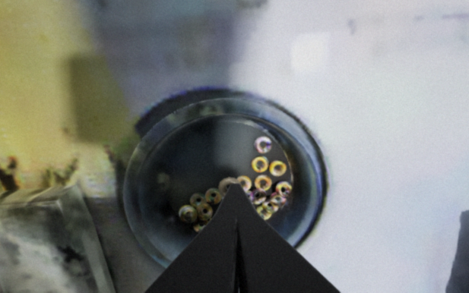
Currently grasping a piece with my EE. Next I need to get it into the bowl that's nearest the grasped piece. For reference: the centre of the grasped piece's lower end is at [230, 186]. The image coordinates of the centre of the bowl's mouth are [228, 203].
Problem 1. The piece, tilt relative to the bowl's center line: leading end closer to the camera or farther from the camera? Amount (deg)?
closer, 2°
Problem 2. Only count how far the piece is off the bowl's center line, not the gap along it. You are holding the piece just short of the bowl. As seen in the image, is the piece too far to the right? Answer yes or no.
Yes
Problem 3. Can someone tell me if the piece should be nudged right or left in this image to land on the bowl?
It should be nudged left.
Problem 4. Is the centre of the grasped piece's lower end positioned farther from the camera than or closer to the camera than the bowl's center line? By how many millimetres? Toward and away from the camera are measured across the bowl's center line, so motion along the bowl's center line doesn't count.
closer, 18.4 mm
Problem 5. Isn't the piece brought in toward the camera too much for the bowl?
Yes
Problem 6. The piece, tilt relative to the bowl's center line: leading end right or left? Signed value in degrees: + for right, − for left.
1
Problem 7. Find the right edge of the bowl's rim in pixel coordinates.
[319, 200]
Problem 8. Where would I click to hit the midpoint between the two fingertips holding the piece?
[235, 193]
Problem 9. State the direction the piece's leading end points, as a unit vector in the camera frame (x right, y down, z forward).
[-0.02, -0.32, 0.95]
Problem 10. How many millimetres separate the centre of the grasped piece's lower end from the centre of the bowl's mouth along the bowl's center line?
15.1 mm
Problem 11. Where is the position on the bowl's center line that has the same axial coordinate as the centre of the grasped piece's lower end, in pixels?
[229, 219]
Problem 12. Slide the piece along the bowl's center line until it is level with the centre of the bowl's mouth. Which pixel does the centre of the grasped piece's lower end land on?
[229, 173]
